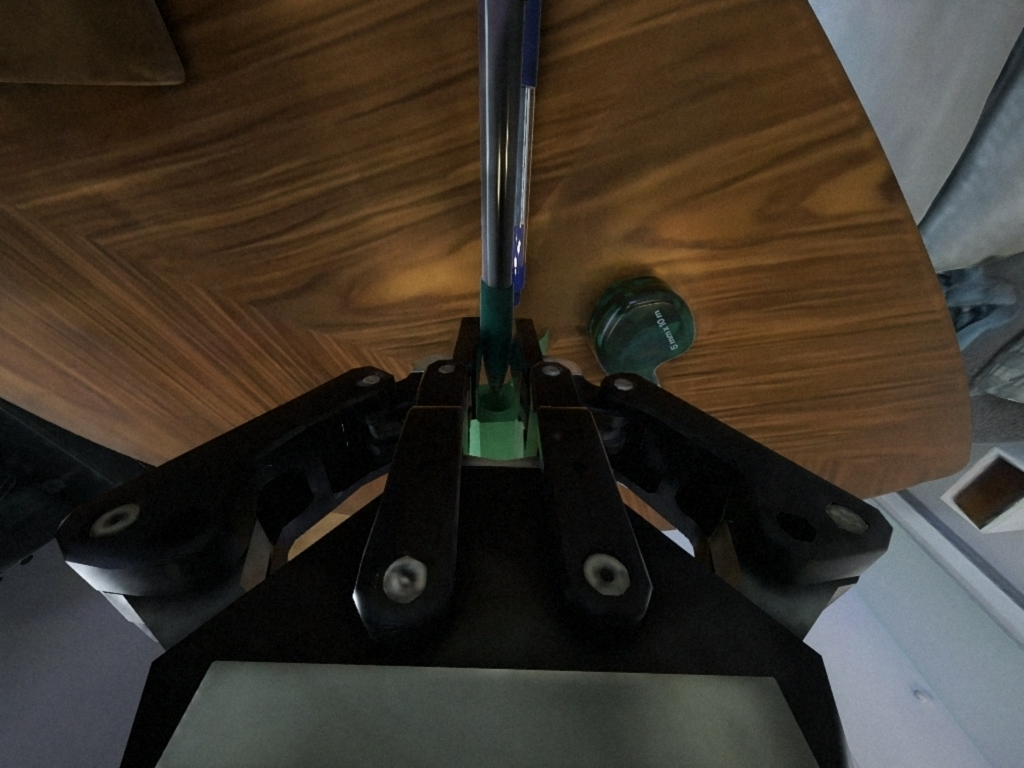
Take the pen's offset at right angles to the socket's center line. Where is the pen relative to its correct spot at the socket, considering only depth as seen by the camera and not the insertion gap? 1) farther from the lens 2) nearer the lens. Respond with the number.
1
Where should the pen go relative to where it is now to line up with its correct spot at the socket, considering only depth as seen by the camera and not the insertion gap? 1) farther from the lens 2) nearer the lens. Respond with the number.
2
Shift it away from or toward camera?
Toward
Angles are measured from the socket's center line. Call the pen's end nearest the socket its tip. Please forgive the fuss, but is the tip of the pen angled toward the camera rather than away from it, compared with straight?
No
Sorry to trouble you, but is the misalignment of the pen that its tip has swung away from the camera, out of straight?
Yes
